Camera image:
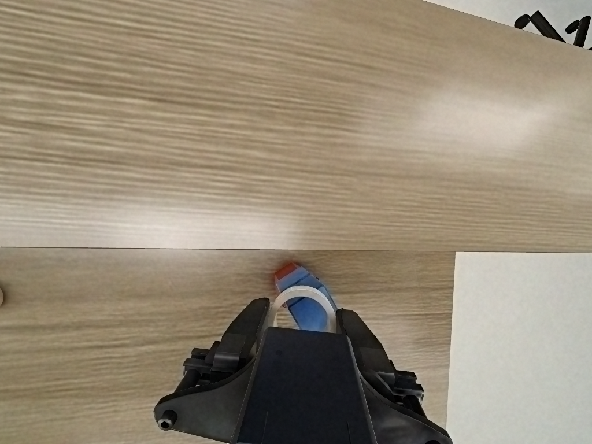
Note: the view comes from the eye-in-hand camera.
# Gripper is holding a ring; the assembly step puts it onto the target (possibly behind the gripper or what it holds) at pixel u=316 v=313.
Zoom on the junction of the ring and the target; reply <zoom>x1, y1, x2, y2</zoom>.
<zoom>230, 260, 380, 410</zoom>
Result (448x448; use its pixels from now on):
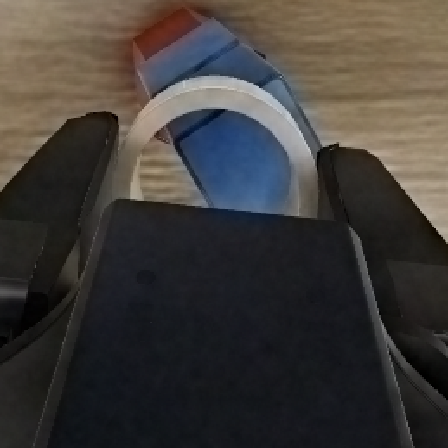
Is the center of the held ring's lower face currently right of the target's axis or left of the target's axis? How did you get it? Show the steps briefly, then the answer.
Leading end at (214, 172), target at (257, 159)
Gap along the axis ≈ 6.3 mm
Pushed straight on, it lands at (207, 161)
Its miss has a component of 50.3 px left
Scale that way ≈ 4.32 px/mm
Offset = 50.3 / 4.32 = 11.6 mm
Final answer: Left
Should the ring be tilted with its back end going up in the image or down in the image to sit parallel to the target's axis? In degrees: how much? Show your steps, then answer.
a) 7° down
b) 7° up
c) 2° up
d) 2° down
Leading end at (214, 172)
10 mm back along its center line: (214, 186)
If it were straight, that would be at (226, 193)
The difference has a component of 6.5 px up in the image
At about 4.98 px/mm, that's 6.5 / 4.98 = 1.3 mm
Its back end leans asin(1.3 / 10) = 7° that way, so its leading end points down in the image
Final answer: a
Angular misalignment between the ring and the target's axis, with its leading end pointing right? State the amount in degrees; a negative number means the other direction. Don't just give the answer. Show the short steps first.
Leading end at (214, 172)
10 mm back along its center line: (214, 186)
If it were straight, that would be at (226, 193)
The difference has a component of 11.7 px left
At about 4.88 px/mm, that's 11.7 / 4.88 = 2.4 mm
Its back end leans asin(2.4 / 10) = 14° that way, so its leading end points right
Final answer: 14
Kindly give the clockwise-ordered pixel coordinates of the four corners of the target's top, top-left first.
(169, 141), (281, 68), (341, 176), (234, 251)
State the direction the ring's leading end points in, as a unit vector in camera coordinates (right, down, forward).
[0.03, 0.12, 0.99]
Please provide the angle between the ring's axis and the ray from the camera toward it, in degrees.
15°
